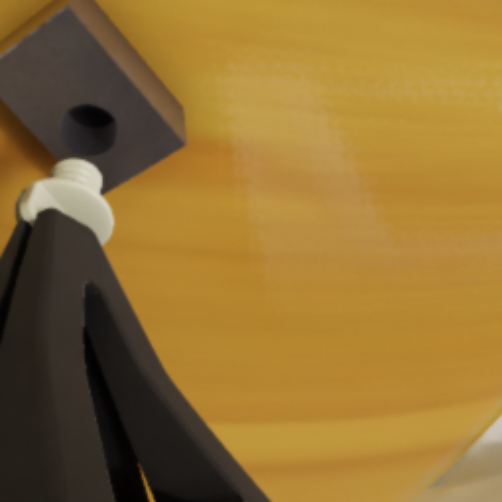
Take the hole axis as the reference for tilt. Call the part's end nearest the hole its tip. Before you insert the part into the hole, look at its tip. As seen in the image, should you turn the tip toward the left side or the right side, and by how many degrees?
The left side, 3.5 degrees

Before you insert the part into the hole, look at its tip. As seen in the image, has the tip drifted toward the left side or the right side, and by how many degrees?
The right side, 3.5 degrees

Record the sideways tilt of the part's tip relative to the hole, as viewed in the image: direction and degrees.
Right, 3.5°

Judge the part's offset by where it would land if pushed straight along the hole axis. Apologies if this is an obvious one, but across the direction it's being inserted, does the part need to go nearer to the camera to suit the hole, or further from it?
nearer

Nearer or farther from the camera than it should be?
farther
